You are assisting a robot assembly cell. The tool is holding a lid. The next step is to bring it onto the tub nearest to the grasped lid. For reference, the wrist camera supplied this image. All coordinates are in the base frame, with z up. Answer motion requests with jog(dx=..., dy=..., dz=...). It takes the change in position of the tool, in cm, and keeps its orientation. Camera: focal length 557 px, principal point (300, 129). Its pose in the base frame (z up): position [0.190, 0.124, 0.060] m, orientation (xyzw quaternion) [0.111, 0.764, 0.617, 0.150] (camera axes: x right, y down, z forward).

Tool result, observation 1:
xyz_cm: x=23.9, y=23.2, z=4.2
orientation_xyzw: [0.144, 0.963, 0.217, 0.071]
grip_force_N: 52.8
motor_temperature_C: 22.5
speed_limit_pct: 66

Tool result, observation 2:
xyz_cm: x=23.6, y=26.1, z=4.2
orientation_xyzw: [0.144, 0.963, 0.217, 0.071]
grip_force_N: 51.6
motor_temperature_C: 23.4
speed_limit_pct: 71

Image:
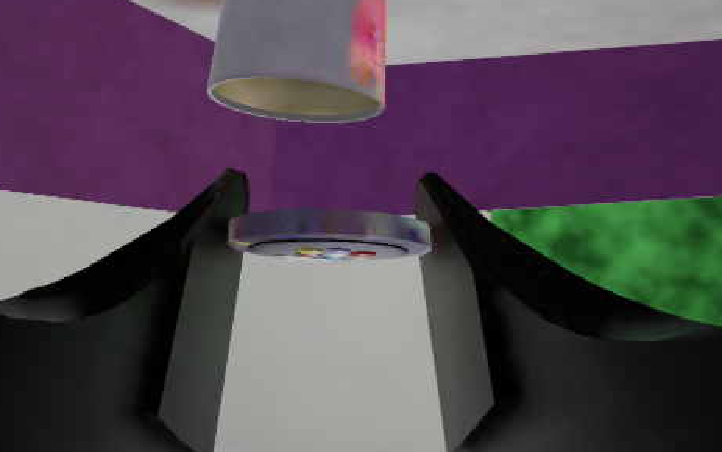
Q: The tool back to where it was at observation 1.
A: jog(dx=0.3, dy=-2.9, dz=0.0)
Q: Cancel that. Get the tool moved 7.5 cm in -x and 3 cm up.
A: jog(dx=-7.5, dy=0.0, dz=3.0)
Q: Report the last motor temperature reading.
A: 23.4 C
